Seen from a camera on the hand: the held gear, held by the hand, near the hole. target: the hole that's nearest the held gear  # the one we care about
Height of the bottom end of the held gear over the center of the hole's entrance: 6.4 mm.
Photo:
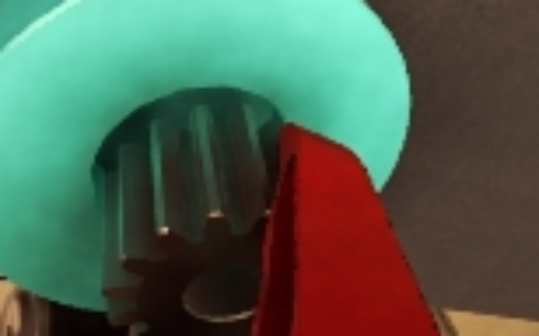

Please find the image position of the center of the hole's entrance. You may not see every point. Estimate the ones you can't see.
x=196, y=169

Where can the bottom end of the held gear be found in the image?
x=211, y=181

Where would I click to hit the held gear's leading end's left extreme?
x=108, y=205

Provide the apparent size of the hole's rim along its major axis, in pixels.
210 px

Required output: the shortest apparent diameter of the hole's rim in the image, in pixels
146 px

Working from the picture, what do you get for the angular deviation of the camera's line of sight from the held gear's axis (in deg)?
49 degrees

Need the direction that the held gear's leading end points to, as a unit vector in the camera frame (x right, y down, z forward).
[-0.13, -0.58, 0.81]

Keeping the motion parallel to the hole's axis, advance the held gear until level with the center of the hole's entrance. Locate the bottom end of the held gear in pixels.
x=204, y=159

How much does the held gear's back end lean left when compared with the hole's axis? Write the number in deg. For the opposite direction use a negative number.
7

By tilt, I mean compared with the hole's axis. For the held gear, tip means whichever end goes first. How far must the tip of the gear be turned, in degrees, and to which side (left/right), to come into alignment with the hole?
7 degrees, left

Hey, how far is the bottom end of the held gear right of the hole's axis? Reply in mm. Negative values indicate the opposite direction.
2.3

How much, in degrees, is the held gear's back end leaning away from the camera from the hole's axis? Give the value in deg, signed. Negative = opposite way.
0

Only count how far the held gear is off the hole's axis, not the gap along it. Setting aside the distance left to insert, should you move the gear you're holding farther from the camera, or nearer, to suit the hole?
Farther
